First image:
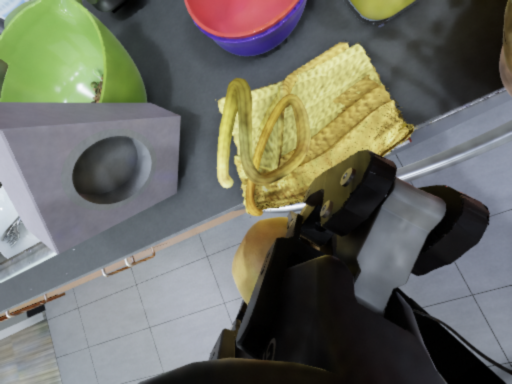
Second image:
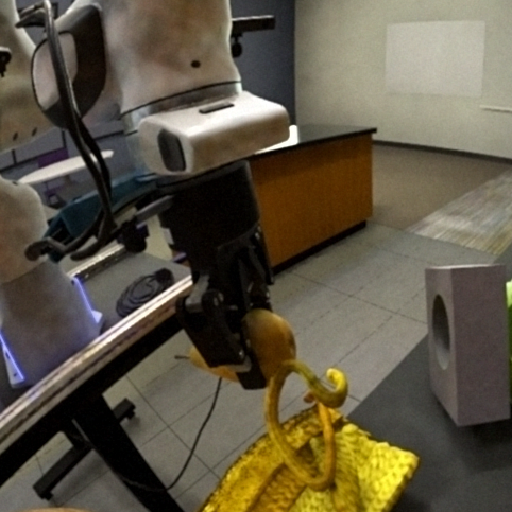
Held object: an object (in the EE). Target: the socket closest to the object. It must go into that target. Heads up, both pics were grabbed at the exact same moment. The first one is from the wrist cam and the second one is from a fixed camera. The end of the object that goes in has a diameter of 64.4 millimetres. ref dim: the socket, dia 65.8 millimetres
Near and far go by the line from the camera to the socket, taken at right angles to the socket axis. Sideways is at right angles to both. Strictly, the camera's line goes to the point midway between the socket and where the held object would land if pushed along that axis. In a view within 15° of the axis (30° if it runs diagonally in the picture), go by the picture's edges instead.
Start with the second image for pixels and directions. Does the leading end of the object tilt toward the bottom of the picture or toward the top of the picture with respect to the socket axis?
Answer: up

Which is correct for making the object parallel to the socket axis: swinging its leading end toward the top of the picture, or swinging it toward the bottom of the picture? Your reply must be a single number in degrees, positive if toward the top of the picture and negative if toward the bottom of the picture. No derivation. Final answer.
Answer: -5

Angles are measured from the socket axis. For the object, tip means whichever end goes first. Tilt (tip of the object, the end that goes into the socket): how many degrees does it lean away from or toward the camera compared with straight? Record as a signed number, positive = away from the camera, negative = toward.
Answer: -6°

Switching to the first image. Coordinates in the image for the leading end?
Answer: (240, 243)

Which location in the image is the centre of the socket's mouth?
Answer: (118, 171)

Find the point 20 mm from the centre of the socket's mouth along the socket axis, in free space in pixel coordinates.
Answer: (135, 181)

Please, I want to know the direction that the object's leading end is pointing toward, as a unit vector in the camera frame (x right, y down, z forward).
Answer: [-0.89, -0.45, 0.09]

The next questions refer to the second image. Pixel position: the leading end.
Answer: (292, 343)

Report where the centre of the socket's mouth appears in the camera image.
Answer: (440, 331)

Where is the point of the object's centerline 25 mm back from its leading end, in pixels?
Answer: (265, 347)

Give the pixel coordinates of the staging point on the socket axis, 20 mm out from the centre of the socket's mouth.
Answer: (417, 333)

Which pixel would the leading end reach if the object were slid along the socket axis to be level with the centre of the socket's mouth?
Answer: (440, 333)

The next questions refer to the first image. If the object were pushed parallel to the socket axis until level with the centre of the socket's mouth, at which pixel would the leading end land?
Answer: (121, 173)
